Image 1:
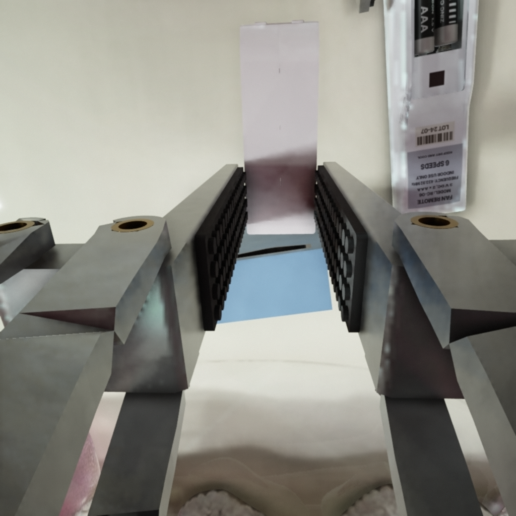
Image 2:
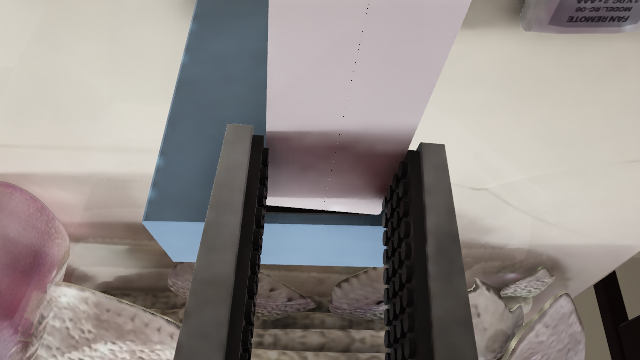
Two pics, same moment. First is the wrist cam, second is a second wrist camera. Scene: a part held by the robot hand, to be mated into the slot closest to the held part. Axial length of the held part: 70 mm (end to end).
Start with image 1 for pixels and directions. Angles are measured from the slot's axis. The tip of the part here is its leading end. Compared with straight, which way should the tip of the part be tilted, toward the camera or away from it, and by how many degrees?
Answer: Away from the camera, 4°
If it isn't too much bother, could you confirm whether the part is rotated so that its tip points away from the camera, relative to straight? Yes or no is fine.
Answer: No
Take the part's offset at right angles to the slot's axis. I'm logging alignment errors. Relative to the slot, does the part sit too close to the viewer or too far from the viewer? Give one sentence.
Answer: It sits too close to the viewer.
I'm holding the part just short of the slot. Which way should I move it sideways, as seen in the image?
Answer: Left.
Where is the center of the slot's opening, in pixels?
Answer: x=270, y=250
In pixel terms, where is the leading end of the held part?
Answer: x=280, y=233
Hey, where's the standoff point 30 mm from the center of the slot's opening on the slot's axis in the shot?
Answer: x=257, y=175
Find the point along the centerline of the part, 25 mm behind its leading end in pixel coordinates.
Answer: x=280, y=164
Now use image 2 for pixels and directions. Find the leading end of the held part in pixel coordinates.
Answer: x=322, y=206
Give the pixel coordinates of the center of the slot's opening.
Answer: x=302, y=201
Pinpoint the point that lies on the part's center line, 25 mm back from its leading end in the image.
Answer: x=337, y=134
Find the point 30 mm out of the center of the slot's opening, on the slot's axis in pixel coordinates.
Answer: x=290, y=127
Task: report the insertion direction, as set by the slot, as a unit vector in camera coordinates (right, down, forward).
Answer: [0.05, 0.50, 0.86]
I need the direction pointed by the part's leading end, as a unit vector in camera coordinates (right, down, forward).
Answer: [-0.10, 0.56, 0.82]
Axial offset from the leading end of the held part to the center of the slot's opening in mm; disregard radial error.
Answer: 7.9 mm
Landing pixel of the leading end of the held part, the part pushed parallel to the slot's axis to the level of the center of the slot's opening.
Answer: x=323, y=221
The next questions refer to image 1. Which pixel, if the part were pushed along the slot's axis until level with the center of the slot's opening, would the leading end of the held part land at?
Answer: x=284, y=253
